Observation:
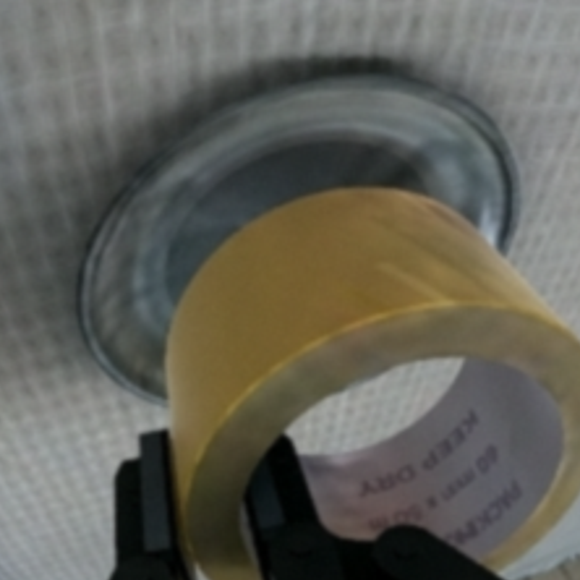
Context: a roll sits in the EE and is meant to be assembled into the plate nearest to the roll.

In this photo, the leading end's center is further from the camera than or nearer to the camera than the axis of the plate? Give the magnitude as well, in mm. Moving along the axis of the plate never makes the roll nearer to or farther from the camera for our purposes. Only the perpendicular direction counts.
nearer, 1.2 mm
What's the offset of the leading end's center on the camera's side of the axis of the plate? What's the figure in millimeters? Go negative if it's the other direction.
1.2
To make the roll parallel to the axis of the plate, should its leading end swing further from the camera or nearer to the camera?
nearer
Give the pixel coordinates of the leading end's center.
(345,354)
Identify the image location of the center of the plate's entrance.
(315,281)
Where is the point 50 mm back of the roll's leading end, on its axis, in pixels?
(404,486)
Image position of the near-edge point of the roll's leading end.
(277,205)
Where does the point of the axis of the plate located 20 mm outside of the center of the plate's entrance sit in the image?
(338,332)
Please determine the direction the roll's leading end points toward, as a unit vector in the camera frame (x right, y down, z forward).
[-0.26, -0.62, 0.74]
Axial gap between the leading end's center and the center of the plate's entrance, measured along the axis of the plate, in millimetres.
28.5 mm
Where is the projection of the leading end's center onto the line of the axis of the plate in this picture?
(349,355)
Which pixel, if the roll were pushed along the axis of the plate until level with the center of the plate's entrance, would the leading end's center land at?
(312,280)
